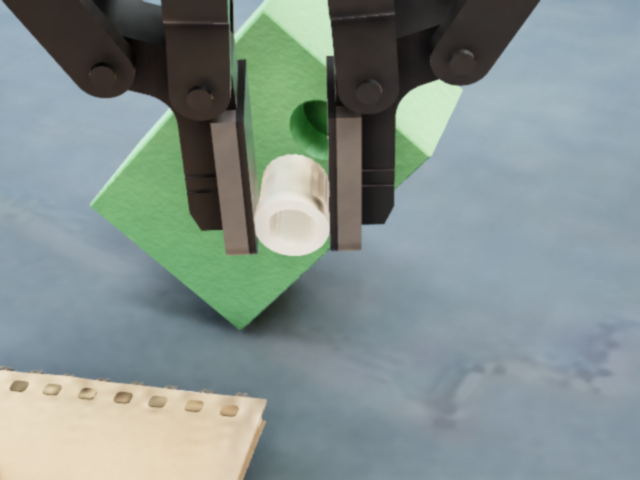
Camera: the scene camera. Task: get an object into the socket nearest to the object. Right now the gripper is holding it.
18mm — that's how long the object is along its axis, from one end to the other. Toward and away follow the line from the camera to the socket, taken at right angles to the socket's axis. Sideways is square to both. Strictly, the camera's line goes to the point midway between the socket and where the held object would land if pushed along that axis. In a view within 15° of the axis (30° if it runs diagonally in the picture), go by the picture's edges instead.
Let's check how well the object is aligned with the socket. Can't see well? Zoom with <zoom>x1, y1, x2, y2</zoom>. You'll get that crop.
<zoom>210, 30, 480, 300</zoom>
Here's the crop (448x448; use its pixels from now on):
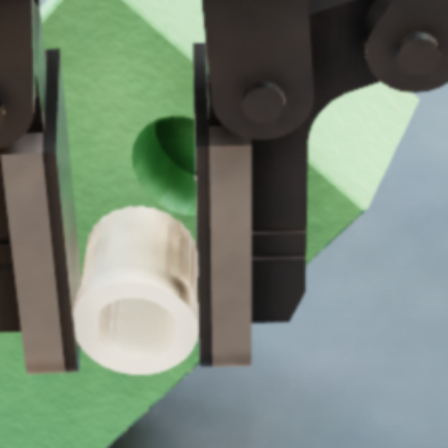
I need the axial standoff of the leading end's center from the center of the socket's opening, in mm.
28.1 mm
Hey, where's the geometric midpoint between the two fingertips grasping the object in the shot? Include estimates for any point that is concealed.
(136, 284)
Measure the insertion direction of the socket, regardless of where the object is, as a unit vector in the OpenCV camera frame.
[0.29, -0.54, 0.79]
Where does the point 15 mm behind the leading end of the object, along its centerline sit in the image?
(135, 314)
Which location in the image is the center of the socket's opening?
(186, 166)
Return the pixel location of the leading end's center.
(142, 240)
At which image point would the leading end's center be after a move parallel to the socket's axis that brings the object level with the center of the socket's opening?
(203, 140)
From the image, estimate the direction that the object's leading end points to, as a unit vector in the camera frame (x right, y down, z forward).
[0.05, -0.67, 0.74]
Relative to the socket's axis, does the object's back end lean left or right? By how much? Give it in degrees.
Right, 16 degrees
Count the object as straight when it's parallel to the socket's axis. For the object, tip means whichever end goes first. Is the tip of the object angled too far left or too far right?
Too far left
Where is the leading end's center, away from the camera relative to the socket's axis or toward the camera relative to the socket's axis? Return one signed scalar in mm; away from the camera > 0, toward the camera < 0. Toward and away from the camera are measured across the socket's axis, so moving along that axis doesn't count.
-5.4
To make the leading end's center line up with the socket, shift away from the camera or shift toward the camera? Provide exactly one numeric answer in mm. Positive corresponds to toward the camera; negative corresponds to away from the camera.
-5.4
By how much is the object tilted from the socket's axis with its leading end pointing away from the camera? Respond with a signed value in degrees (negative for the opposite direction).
-1
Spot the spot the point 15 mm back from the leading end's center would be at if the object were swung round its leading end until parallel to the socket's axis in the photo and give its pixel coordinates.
(106, 299)
